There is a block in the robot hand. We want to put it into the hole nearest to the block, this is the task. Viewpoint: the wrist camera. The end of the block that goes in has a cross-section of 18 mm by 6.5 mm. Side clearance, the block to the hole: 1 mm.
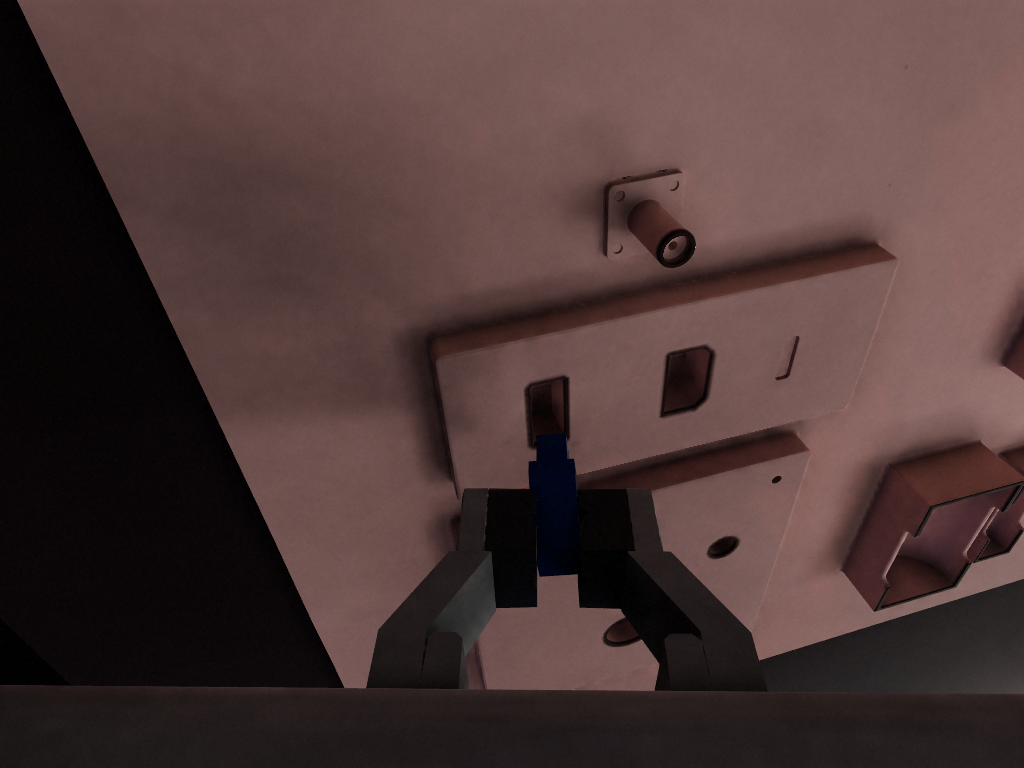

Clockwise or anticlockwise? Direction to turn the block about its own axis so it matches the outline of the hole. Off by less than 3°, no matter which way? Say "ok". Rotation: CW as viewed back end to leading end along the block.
Clockwise
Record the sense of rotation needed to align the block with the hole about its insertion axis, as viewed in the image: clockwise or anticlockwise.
clockwise
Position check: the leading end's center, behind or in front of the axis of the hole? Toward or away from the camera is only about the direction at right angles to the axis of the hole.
In front
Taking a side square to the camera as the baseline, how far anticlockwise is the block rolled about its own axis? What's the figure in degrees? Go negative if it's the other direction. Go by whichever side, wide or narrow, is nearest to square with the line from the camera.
+6
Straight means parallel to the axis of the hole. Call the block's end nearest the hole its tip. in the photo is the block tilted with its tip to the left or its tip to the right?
right
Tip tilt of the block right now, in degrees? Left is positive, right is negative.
-16°
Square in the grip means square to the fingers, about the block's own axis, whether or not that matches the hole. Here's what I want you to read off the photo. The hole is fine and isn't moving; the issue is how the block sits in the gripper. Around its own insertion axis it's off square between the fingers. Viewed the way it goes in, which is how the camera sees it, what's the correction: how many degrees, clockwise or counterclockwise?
7 degrees clockwise
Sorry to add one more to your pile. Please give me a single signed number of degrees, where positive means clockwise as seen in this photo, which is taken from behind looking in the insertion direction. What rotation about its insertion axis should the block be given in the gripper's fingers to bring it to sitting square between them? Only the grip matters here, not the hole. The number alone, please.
7
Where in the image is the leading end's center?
(556, 462)
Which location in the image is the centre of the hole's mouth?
(548, 413)
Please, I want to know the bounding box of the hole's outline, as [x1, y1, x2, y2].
[530, 379, 565, 446]
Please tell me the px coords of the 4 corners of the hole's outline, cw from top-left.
(530, 386), (564, 379), (565, 438), (533, 446)
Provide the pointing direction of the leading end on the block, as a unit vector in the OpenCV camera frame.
[0.02, -0.66, 0.75]
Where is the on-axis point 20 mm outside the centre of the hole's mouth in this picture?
(575, 472)
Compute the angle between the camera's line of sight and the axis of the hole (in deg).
46
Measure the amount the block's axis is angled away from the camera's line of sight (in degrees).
48
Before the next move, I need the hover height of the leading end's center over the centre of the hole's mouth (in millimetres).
19
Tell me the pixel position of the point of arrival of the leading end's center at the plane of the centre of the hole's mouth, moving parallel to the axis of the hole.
(532, 407)
